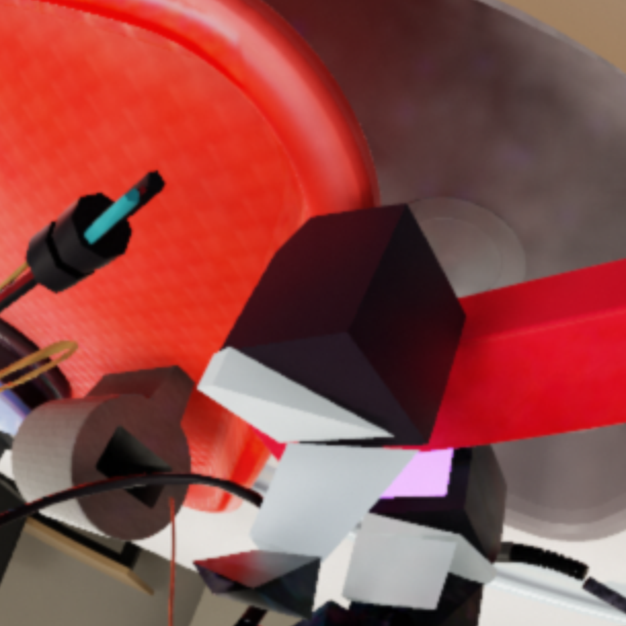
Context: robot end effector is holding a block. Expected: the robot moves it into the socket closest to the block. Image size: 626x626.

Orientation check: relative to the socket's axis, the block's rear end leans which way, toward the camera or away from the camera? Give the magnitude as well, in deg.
3° away

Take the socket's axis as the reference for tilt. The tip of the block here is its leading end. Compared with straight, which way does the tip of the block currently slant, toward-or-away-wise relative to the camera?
Toward the camera

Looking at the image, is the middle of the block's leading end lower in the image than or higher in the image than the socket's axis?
Higher

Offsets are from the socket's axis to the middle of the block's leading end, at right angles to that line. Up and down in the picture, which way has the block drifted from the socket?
Up

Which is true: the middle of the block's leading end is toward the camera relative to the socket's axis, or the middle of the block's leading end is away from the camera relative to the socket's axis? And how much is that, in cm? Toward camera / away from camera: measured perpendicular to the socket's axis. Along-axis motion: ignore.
1.19 cm toward

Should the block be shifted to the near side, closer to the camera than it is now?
No

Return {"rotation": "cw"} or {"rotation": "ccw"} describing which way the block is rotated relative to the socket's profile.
{"rotation": "cw"}

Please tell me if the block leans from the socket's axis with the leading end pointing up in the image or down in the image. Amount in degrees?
6° down
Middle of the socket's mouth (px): [135, 468]
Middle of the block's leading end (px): [264, 410]
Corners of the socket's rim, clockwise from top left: [118, 424], [173, 468], [152, 509], [94, 467]
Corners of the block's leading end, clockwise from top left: [247, 349], [301, 424], [281, 469], [220, 393]
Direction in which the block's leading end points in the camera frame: [-0.84, 0.18, 0.52]
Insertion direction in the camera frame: [-0.81, 0.08, 0.58]
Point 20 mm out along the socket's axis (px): [170, 472]
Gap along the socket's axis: 7.08 cm
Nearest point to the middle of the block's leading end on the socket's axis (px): [296, 483]
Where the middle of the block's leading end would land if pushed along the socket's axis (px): [107, 415]
